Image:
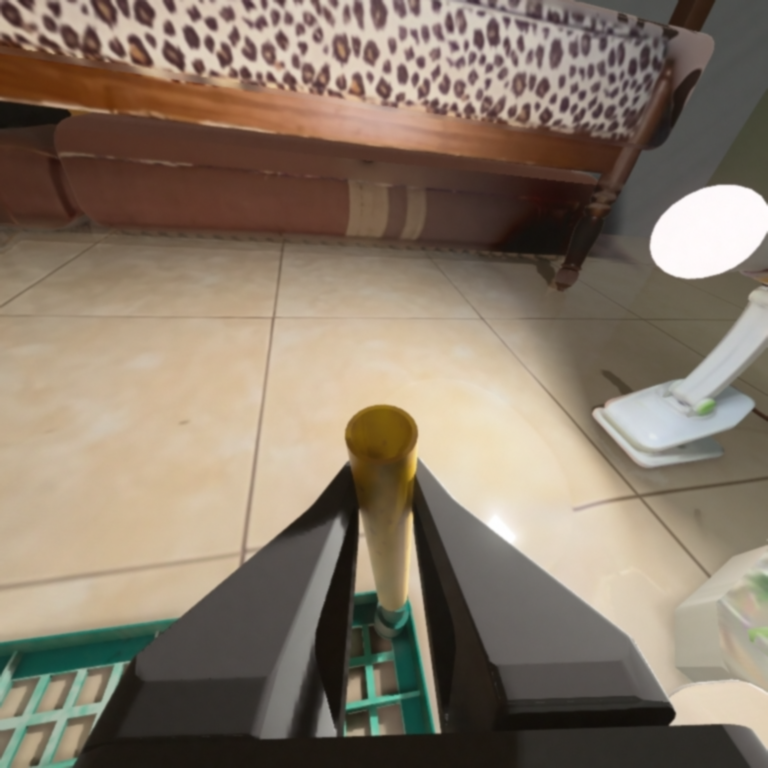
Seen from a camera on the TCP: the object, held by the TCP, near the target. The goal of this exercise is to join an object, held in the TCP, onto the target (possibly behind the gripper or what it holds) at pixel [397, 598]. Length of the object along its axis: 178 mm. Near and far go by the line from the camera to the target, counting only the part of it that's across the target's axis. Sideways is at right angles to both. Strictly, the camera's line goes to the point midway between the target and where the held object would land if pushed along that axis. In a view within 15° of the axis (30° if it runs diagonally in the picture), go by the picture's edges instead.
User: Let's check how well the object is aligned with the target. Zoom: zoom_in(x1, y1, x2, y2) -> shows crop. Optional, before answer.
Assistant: zoom_in(340, 550, 440, 650)
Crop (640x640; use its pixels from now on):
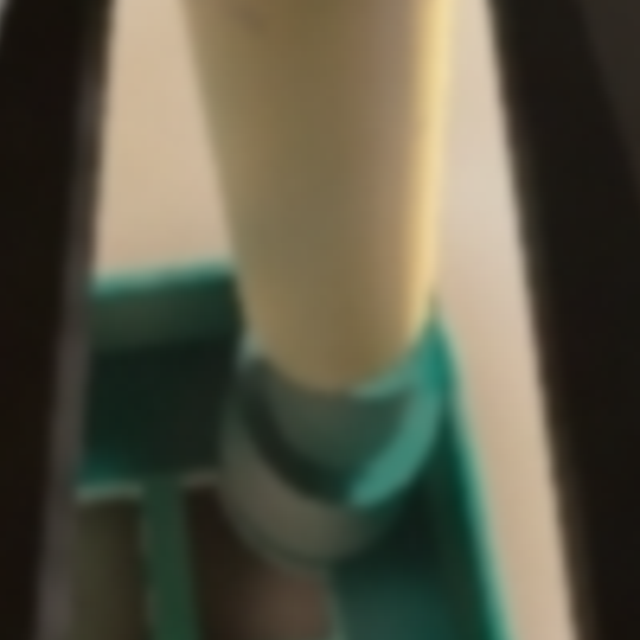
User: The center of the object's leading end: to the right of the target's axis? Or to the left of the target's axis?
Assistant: left
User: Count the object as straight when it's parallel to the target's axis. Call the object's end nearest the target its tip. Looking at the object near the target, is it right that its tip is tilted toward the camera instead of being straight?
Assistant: No
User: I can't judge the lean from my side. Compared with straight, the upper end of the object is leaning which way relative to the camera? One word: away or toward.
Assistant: toward
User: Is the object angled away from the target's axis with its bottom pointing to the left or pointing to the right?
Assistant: right
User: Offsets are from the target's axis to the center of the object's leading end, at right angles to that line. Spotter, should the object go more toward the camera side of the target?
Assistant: No
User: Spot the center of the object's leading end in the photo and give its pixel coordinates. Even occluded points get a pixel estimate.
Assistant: (335, 277)
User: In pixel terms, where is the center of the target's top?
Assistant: (365, 311)
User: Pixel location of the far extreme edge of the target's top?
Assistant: (391, 236)
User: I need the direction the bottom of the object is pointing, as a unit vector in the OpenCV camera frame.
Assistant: [0.03, 0.70, 0.71]
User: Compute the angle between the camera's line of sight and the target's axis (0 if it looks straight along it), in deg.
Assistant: 19
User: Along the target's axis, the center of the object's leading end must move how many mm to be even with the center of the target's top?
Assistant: 9 mm
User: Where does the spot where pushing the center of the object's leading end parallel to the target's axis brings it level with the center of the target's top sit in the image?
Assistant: (323, 310)
